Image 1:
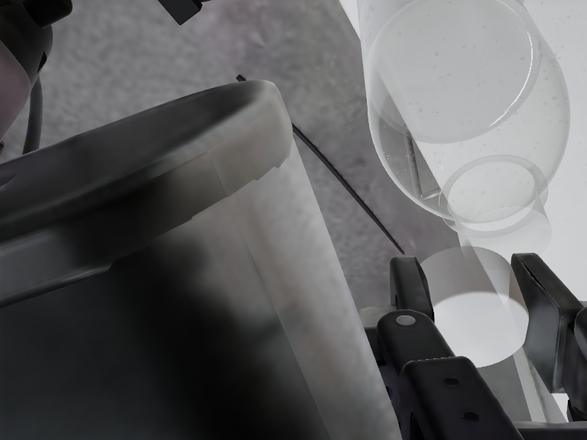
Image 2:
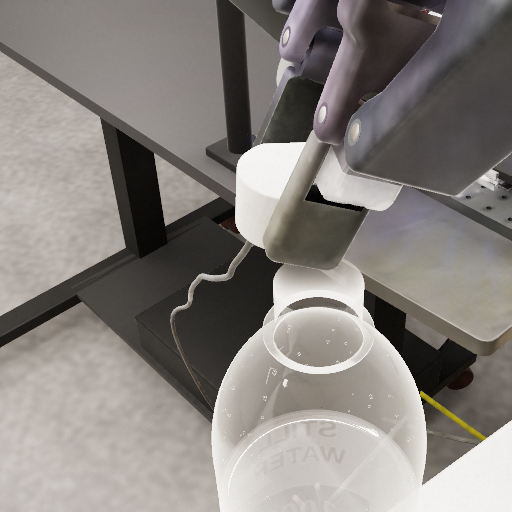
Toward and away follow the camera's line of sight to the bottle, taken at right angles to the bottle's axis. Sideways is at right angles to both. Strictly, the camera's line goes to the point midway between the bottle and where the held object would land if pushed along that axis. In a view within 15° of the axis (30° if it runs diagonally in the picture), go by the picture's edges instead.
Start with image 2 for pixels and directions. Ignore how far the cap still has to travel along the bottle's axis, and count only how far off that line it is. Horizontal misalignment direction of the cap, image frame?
left
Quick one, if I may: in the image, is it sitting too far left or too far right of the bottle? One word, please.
left
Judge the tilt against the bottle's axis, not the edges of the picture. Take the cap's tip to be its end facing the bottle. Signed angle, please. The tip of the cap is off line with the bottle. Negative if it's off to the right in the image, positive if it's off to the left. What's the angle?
4.9°
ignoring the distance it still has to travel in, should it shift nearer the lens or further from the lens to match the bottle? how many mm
nearer the lens, 12.9 mm
